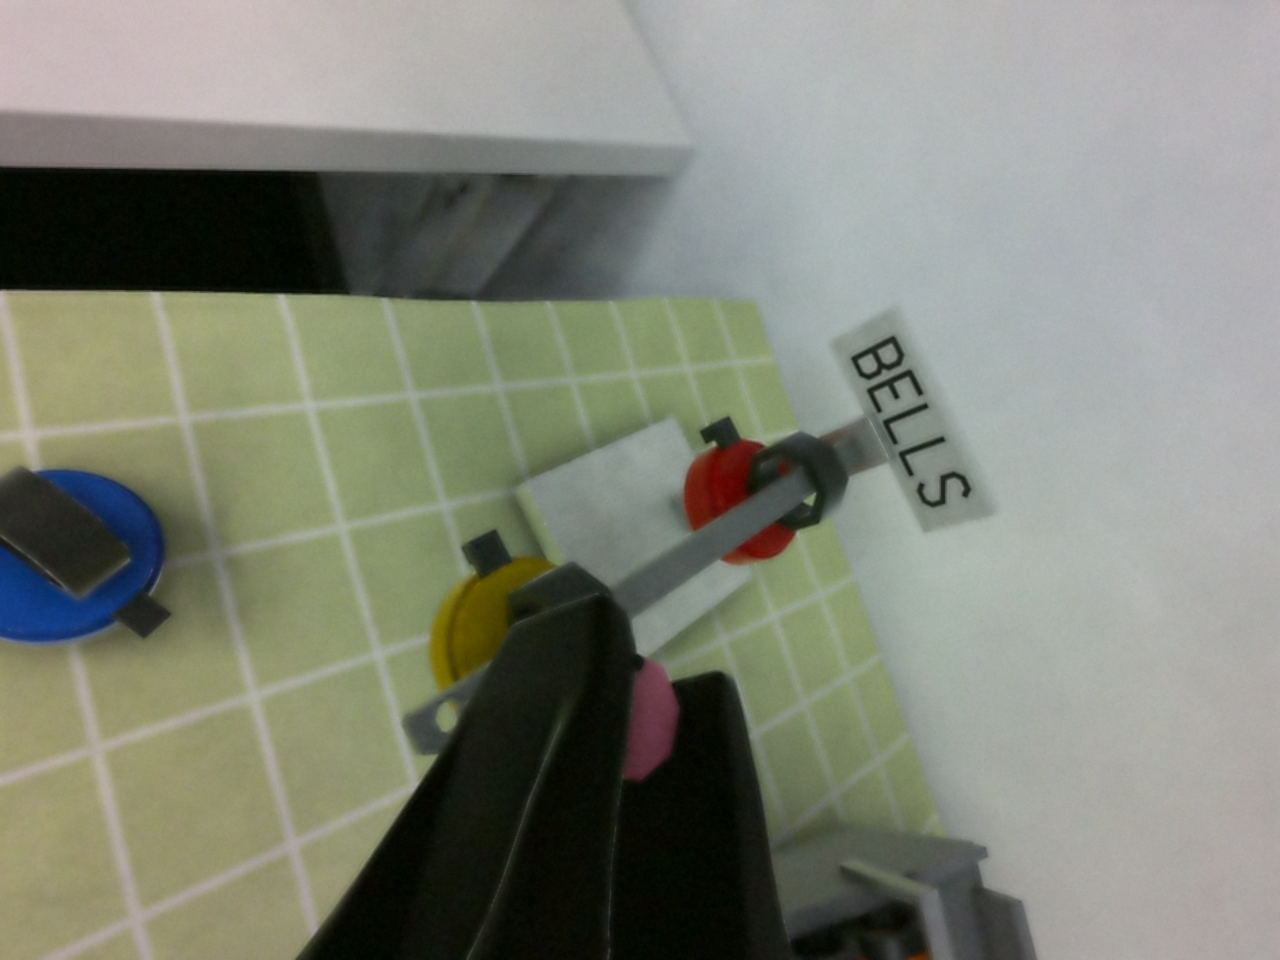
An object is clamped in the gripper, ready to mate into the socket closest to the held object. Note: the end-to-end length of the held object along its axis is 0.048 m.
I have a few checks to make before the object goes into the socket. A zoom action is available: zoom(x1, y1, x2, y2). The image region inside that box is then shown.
zoom(370, 660, 490, 780)
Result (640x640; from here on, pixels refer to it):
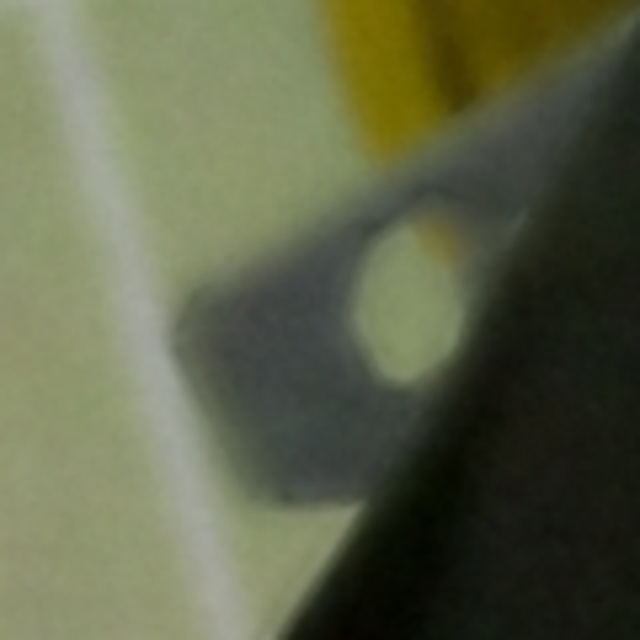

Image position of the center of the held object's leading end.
(480, 279)

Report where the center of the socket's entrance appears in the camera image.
(446, 298)

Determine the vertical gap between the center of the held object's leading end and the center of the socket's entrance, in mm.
12.6 mm

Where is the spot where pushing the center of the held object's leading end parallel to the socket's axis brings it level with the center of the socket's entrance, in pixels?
(353, 285)

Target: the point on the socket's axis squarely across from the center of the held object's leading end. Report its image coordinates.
(579, 293)

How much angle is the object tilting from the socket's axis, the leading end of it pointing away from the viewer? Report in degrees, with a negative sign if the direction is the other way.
-7

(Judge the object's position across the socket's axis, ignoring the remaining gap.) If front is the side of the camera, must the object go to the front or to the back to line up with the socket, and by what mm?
To the back, 3.5 mm.
